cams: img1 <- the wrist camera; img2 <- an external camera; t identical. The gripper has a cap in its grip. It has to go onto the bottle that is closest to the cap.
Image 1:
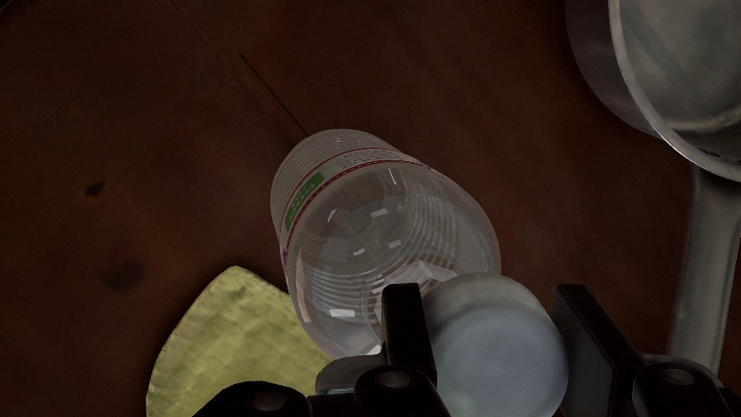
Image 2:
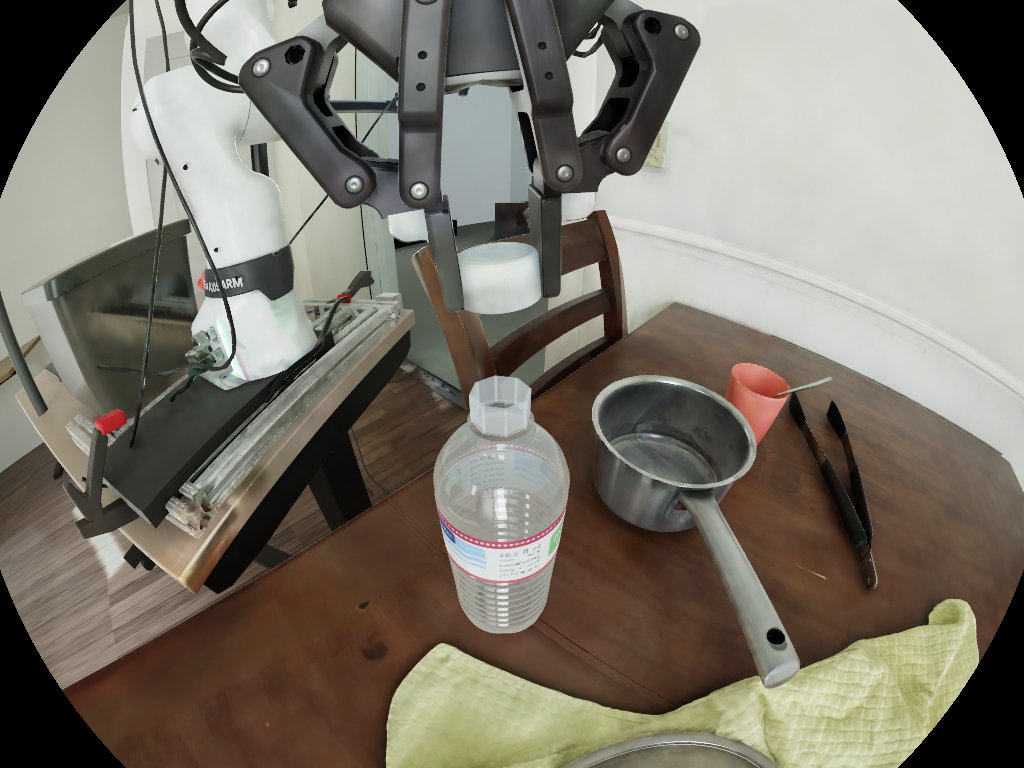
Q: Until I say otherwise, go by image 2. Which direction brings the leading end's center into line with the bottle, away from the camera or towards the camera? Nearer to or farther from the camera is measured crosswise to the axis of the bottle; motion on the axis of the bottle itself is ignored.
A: towards
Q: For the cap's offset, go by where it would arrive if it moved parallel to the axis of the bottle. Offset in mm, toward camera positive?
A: -7.0 mm
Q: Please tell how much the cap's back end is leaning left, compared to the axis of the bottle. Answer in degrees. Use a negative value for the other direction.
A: 6
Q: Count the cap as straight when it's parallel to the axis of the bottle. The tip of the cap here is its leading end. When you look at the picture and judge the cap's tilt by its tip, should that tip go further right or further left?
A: The tip should go further left.
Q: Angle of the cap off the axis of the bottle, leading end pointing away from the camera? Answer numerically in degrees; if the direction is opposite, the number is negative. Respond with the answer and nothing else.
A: 3
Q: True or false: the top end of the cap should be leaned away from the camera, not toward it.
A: True
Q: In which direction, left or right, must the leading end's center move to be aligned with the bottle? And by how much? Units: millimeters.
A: right, 0.2 mm
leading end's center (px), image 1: (477, 342)
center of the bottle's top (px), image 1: (432, 320)
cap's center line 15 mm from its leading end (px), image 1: (491, 372)
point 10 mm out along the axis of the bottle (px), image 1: (442, 333)
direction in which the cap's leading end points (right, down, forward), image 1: [-0.05, -0.22, 0.97]
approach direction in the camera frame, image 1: [-0.16, -0.18, 0.97]
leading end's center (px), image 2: (499, 296)
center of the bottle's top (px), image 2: (500, 391)
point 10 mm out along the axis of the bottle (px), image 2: (500, 369)
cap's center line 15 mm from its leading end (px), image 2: (495, 257)
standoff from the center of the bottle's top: 36.7 mm
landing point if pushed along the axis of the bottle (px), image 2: (500, 382)
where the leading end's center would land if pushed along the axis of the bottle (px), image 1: (435, 293)
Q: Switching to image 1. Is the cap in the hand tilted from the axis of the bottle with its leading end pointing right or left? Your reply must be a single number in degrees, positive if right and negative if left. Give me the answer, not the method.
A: 6
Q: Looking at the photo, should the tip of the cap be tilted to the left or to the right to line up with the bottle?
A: To the left.
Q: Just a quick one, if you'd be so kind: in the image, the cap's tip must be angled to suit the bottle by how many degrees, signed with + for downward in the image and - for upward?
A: +2°
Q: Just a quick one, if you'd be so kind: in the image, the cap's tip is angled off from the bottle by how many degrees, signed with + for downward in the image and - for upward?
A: -2°
